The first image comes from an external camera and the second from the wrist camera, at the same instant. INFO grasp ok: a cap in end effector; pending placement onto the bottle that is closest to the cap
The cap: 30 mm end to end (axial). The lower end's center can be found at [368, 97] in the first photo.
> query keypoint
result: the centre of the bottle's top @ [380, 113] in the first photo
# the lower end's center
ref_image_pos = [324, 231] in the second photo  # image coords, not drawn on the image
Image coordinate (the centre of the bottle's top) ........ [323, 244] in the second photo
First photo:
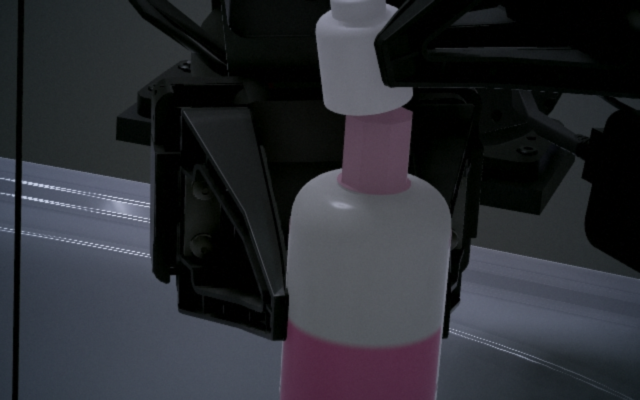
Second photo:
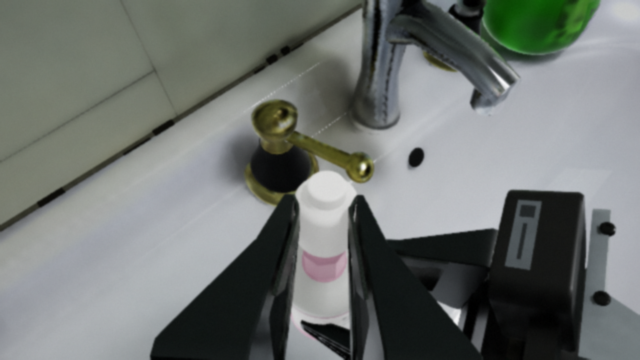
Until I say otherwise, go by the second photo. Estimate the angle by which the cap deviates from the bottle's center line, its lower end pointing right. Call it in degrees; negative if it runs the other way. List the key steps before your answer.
Lower end at [324, 231]
20 mm back along its center line: [326, 201]
If it were straight, that would be at [324, 210]
The difference has a component of 1.9 px right
At about 2.76 px/mm, that's 1.9 / 2.76 = 0.7 mm
Its top leans asin(0.7 / 20) = 2° that way, so its lower end points left
=> -2

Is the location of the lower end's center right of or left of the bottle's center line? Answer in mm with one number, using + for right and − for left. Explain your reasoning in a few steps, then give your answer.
Lower end at [324, 231], bottle at [323, 244]
Gap along the axis ≈ 4.6 mm
Pushed straight on, it lands at [325, 236]
Its miss has a component of 1.5 px right
Scale that way ≈ 2.46 px/mm
Offset = 1.5 / 2.46 = 0.6 mm
=> 0.6

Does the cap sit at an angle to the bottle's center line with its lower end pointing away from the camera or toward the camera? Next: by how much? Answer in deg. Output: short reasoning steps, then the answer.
If it were straight, the cap would be seen about 23° from end-on
It's seen about 33° from end-on
Its top leans 33 - 23 = 10° away from the camera, so its lower end points toward the camera
=> toward, 10°

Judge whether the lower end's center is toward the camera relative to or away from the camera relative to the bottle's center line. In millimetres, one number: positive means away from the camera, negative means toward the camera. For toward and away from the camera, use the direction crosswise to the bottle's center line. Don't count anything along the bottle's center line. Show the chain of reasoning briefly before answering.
The second photo: lower end at [324, 231], bottle at [323, 244]
The first photo: lower end at [368, 97], bottle at [380, 113]
Let g be the gap along the axis, d the offset away from the second photo's camera, and s the offset to the right in the second photo
s ≈ 0.6 mm
In the second photo it looks 5.1 mm out along the axis: 0.36 g + 0.93 d = 5.1
In the first photo it looks 3.8 mm out along the axis: 0.95 g - 0.18 d + 0.26 s = 3.8
Solving: g = 4.5 mm, d = 3.7 mm
=> 3.7
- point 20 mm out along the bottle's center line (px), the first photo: [386, 40]
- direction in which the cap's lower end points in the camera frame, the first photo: [0.11, 0.90, 0.42]
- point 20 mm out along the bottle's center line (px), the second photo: [323, 224]
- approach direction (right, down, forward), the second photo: [0.02, 0.49, 0.87]
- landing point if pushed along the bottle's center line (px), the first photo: [367, 113]
